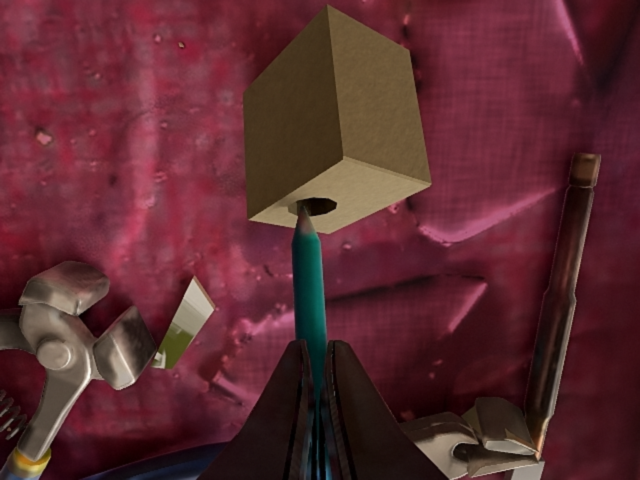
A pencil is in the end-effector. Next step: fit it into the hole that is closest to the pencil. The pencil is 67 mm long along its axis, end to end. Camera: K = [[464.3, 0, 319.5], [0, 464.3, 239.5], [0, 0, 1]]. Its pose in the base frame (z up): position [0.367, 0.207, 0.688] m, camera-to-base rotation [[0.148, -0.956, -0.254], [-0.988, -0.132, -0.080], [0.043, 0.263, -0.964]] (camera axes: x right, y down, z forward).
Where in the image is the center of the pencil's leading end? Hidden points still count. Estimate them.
(302, 206)
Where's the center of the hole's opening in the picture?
(312, 207)
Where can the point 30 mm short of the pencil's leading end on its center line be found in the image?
(309, 334)
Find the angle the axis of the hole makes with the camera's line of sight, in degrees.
68 degrees
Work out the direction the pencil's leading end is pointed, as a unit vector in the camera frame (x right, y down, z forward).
[-0.06, -0.95, 0.31]
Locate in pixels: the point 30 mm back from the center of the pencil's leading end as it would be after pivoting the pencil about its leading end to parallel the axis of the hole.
(312, 334)
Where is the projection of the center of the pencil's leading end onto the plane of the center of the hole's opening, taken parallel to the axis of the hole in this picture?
(302, 203)
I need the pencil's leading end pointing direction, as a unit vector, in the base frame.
[0.82, 0.16, -0.55]
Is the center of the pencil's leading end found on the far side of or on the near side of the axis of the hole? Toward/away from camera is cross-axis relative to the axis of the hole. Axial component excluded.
Near side
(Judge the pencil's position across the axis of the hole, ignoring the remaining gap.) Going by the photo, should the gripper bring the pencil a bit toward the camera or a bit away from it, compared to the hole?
A bit away from the camera, 3.0 mm.
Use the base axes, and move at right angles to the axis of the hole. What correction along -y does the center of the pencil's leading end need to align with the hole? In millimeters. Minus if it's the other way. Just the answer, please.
+2.6
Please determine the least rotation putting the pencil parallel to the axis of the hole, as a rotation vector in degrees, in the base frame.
[1, 0, 1]
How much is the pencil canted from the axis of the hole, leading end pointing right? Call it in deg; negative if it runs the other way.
+1
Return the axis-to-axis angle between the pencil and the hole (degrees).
1 degree
